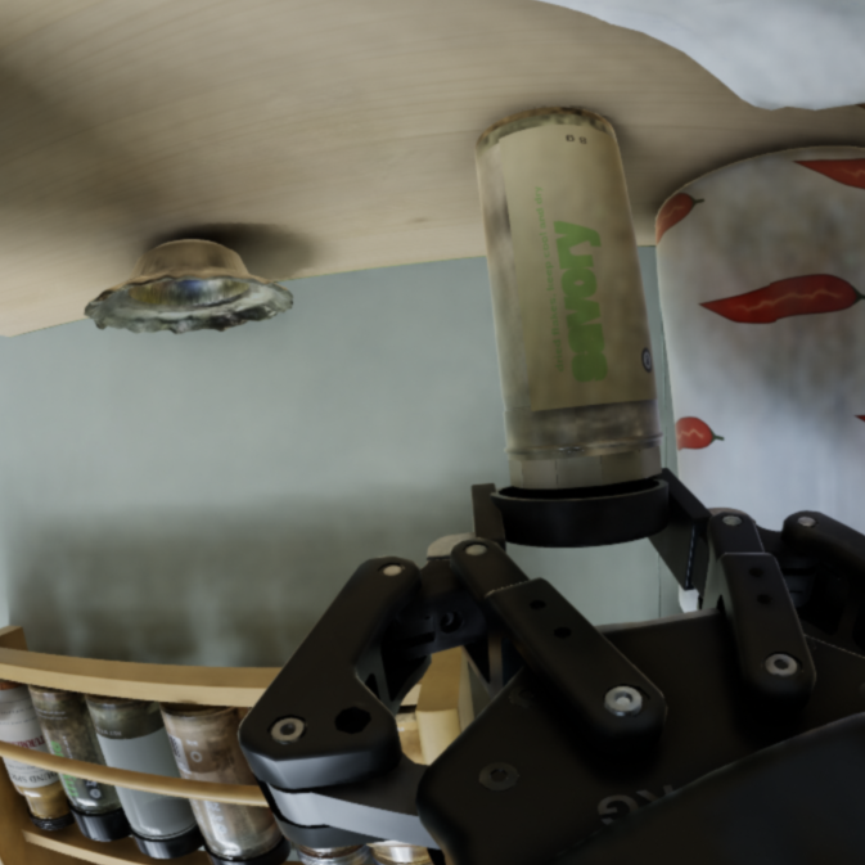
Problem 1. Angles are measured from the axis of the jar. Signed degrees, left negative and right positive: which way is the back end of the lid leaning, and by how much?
-2°
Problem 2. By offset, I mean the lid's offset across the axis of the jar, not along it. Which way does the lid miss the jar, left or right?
left
